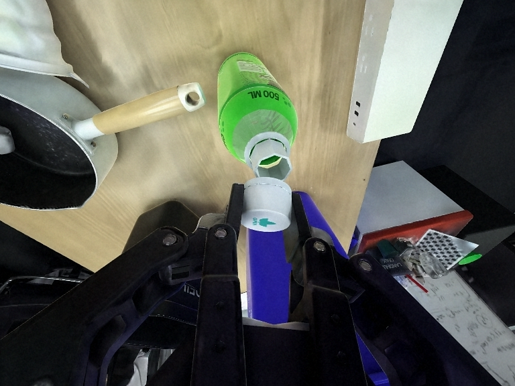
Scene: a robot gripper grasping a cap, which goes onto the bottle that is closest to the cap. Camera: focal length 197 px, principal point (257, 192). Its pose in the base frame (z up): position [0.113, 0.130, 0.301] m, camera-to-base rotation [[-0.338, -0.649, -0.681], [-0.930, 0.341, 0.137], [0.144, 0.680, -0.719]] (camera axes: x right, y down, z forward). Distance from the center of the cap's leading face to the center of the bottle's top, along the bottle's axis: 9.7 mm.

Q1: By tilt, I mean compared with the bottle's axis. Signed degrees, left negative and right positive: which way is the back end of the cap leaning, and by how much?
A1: -17°
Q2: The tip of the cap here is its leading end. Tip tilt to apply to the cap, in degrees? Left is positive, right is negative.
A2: +17°
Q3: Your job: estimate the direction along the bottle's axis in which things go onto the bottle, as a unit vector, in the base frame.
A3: [0.00, 0.00, -1.00]
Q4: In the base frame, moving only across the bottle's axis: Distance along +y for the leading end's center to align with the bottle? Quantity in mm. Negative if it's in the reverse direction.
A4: -7.8
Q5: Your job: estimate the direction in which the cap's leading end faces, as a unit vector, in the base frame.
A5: [0.17, -0.31, -0.94]
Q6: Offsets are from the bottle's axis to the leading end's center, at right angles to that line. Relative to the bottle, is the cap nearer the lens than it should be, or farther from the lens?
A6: Farther
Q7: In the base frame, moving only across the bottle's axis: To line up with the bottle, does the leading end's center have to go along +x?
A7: Yes
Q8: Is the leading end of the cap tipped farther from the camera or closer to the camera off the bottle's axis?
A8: Closer
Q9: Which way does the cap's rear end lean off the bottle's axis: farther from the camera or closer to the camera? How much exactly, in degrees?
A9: 12° farther
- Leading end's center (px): (266, 191)
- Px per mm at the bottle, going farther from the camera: 1.3
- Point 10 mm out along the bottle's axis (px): (276, 180)
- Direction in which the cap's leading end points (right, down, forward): [0.10, -0.85, 0.52]
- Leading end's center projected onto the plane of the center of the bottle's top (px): (264, 181)
